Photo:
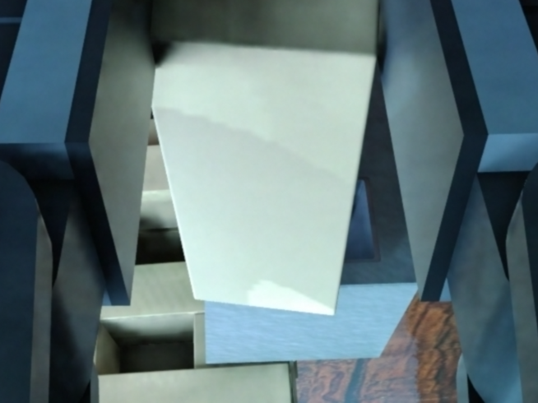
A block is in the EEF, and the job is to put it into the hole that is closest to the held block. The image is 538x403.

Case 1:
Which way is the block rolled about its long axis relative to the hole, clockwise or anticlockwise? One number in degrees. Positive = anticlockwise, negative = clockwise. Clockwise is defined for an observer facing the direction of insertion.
-10
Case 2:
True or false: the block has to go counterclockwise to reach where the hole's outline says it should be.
True.
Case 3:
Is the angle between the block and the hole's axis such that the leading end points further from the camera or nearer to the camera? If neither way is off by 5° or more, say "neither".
neither
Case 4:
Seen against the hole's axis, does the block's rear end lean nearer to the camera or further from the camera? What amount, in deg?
0°
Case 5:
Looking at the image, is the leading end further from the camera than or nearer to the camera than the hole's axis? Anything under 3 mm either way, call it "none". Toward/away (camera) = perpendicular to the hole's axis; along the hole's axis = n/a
nearer
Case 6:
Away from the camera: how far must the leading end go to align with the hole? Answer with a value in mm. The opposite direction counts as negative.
+16
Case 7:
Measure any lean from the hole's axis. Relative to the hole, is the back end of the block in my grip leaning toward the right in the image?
No
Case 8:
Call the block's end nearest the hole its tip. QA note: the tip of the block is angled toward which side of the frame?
Right
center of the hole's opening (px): [302, 220]
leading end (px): [268, 267]
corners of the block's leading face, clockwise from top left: [206, 222], [340, 237], [335, 316], [193, 299]
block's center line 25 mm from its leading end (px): [267, 204]
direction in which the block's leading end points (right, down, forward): [0.04, 0.57, 0.82]
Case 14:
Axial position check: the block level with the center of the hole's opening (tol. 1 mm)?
no
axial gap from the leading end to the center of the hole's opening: 11 mm
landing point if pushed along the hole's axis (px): [265, 289]
